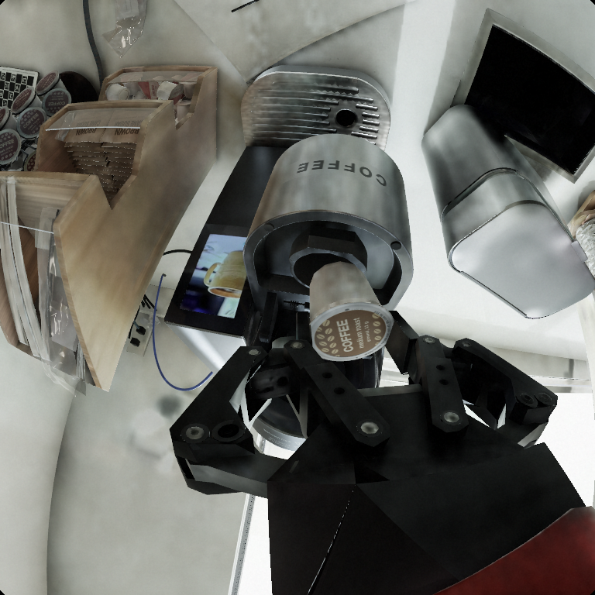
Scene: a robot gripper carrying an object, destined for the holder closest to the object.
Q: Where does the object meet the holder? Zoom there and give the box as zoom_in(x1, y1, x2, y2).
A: zoom_in(250, 190, 430, 370)
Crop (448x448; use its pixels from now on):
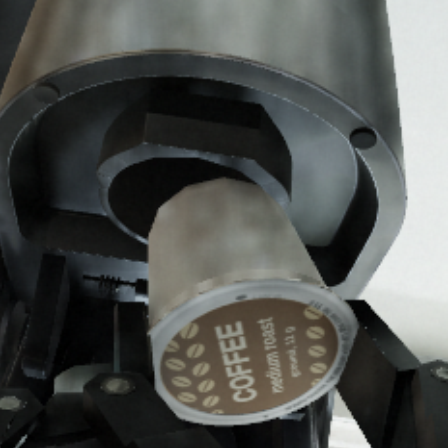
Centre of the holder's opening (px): (189, 207)
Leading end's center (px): (217, 231)
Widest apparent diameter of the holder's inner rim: 165 px
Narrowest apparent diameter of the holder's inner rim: 94 px
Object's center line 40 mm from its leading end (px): (247, 347)
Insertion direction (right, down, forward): [0.16, -0.86, 0.49]
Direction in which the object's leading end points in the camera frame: [-0.07, -0.69, 0.72]
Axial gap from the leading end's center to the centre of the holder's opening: 9.2 mm
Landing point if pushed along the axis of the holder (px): (220, 203)
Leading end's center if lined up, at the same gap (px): (186, 235)
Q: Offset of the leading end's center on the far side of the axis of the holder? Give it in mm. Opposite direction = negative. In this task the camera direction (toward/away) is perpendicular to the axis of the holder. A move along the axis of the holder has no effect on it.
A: -3.5
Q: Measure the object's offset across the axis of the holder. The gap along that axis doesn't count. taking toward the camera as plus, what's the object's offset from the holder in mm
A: +3.5 mm
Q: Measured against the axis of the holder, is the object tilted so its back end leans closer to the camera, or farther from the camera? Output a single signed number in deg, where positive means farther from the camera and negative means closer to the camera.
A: -16
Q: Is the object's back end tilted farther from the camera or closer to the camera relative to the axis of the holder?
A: Closer
